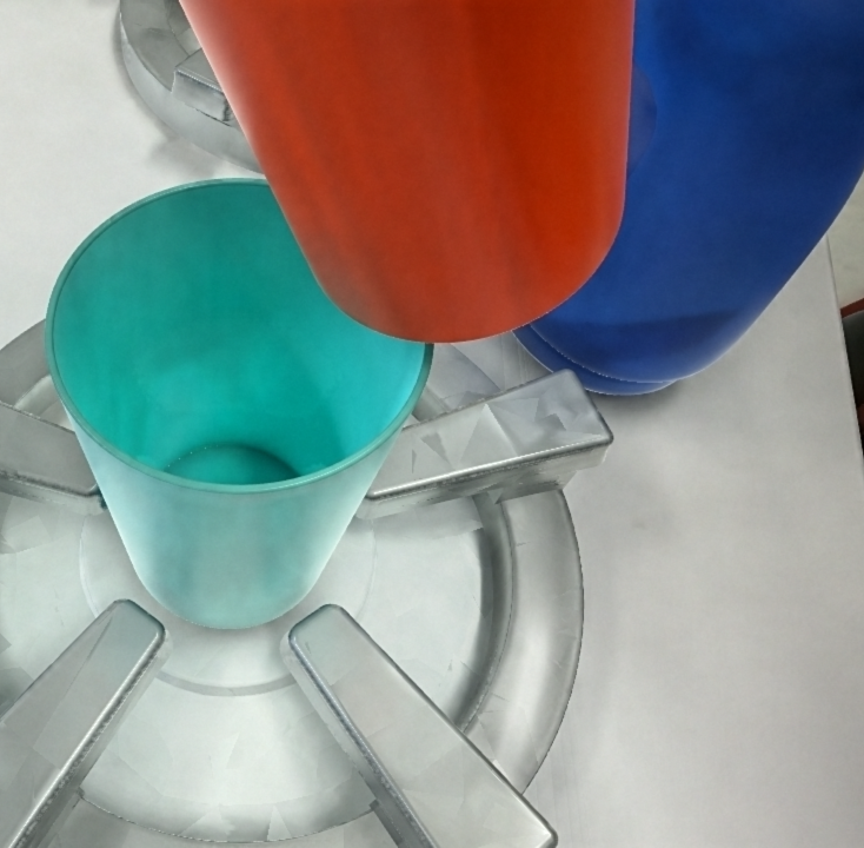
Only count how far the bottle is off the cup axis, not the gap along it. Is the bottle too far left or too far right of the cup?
right
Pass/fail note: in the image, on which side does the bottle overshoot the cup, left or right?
Right
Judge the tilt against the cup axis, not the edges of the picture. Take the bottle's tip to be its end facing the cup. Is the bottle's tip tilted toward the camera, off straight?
No.
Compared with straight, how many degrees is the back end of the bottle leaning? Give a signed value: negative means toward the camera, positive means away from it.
-9.6°
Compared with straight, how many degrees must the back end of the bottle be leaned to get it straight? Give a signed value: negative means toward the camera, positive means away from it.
+9.6°
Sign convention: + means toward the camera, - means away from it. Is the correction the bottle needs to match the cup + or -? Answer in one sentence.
The correction is +.
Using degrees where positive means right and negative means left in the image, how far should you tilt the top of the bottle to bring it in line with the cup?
18.7°
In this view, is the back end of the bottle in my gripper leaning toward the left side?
Yes
